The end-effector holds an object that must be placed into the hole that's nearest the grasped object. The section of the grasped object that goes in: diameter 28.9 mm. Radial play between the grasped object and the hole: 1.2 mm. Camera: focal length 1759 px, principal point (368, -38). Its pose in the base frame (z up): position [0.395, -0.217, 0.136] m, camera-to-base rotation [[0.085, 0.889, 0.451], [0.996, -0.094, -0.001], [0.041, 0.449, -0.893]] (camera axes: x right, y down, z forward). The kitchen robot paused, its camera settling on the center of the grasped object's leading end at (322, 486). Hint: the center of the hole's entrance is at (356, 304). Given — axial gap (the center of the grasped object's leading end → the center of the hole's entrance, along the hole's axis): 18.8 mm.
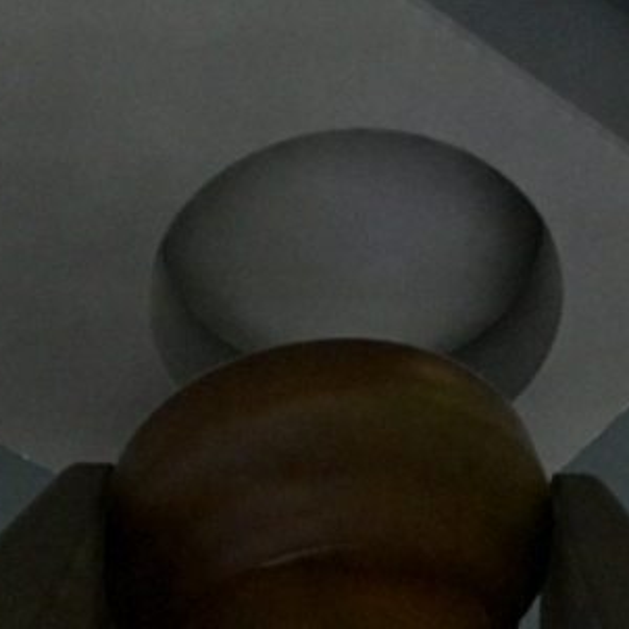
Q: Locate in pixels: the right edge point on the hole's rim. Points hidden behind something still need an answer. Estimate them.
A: (563, 295)
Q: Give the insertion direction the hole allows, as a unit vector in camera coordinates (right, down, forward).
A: [-0.04, -0.45, 0.89]
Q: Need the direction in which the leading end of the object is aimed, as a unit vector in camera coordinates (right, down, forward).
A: [-0.12, -0.55, 0.83]
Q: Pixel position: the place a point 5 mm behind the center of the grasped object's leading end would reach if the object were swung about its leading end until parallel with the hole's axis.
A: (324, 542)
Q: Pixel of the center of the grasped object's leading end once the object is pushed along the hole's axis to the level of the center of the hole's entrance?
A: (318, 306)
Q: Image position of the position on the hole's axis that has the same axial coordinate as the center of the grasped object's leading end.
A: (366, 483)
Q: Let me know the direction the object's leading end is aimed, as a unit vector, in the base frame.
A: [-0.12, -0.07, -0.99]
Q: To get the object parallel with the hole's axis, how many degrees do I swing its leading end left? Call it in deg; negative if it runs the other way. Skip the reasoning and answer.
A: -4
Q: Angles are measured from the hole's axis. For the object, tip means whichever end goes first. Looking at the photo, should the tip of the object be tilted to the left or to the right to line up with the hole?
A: To the right.
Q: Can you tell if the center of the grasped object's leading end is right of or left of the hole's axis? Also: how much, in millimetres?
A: left, 2.9 mm
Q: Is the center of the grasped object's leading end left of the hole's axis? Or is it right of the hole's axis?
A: left
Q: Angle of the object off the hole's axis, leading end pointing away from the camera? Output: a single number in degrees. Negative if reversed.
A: -7
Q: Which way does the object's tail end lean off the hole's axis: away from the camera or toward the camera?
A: away
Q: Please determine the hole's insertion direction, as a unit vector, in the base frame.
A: [0.00, 0.00, -1.00]
